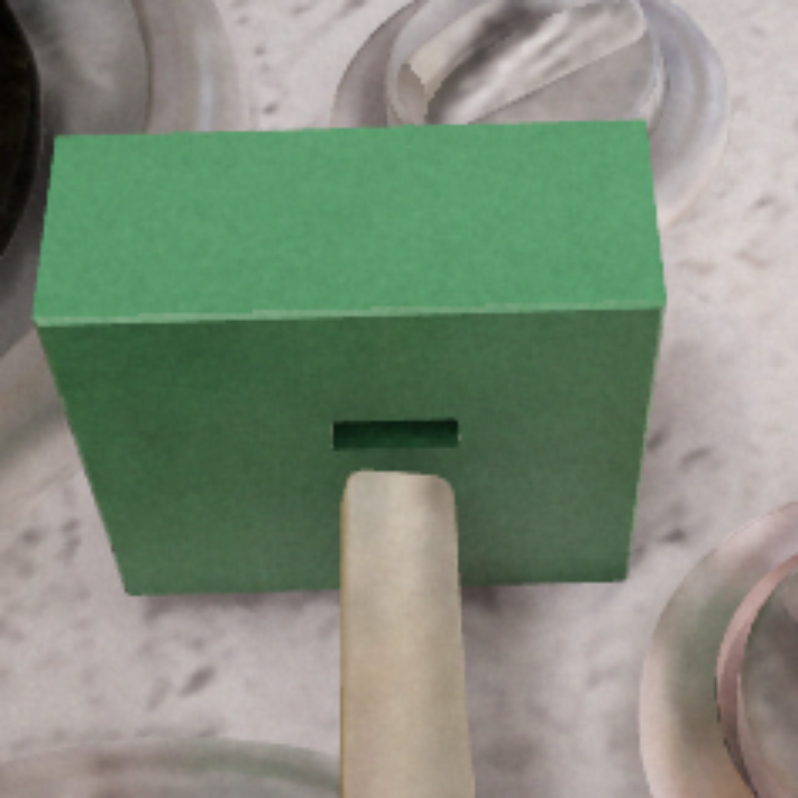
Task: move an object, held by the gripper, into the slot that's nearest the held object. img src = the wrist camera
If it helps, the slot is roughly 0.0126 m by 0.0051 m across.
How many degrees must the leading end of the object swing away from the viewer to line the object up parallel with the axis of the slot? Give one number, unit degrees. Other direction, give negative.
4
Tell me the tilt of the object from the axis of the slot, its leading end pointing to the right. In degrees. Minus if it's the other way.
1
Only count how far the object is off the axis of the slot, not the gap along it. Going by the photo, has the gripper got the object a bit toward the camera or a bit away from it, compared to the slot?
A bit toward the camera, 2.4 mm.
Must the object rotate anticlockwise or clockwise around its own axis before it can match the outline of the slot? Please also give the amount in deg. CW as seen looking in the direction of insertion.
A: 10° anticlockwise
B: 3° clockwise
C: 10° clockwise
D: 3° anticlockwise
A
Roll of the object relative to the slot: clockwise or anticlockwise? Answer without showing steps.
Clockwise
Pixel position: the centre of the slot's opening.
(395, 434)
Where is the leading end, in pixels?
(397, 480)
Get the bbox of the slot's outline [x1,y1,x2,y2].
[329, 418, 459, 450]
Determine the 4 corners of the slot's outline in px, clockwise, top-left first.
(329, 422), (458, 418), (459, 446), (332, 450)
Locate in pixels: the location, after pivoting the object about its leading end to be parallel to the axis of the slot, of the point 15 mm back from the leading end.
(399, 622)
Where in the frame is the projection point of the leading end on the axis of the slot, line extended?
(395, 492)
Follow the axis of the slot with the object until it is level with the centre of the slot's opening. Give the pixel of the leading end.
(397, 421)
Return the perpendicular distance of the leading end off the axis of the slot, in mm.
2.4
